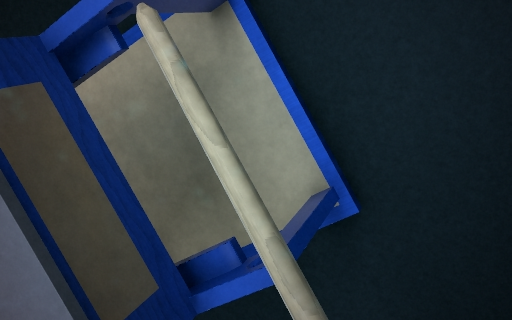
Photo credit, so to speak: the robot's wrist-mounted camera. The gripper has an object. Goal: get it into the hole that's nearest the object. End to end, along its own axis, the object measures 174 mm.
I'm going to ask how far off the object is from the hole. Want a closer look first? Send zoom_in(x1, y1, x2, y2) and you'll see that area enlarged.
zoom_in(80, 0, 190, 110)
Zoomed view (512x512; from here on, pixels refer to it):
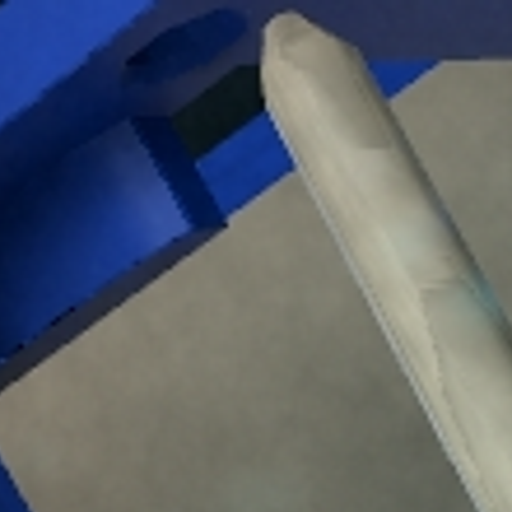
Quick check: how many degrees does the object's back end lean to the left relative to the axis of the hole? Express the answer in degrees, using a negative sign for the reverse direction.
1
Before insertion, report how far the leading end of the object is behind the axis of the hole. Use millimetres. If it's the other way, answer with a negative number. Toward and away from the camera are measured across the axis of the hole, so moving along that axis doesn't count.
-9.3
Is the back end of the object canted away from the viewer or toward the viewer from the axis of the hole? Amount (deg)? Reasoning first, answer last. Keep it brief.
If it were straight, the object would be seen about 74° from end-on
It's seen about 47° from end-on
Its back end leans 74 - 47 = 27° toward the viewer, so its leading end points away from the viewer
Final answer: 27° toward
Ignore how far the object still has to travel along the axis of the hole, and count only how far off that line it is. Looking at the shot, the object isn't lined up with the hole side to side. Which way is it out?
Right
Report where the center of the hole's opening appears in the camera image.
[184, 46]
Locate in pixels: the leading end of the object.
[284, 27]
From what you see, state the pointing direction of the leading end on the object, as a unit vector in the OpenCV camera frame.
[-0.45, -0.80, 0.40]
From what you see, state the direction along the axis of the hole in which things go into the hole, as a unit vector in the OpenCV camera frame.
[-0.49, -0.87, -0.06]
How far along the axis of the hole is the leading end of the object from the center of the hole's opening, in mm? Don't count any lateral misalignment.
5.1 mm
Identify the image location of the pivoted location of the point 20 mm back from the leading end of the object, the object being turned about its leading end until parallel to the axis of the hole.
[408, 248]
